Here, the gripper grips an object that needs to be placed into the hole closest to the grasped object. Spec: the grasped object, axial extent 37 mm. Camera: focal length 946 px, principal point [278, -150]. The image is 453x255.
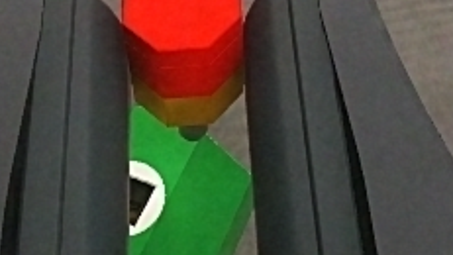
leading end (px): [193, 132]
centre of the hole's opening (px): [125, 197]
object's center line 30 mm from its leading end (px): [184, 28]
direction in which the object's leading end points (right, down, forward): [-0.02, 0.70, 0.71]
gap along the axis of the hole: 9.7 mm
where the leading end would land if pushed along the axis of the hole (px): [196, 161]
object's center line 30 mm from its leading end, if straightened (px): [181, 24]
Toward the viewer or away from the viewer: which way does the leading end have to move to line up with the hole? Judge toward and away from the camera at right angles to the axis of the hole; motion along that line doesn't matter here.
toward
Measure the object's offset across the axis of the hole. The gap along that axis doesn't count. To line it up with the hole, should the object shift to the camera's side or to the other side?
the camera's side
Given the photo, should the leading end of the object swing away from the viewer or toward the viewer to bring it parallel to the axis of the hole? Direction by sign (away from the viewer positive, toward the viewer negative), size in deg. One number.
-1
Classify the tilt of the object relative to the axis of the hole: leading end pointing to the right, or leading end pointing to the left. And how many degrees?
left, 1 degree
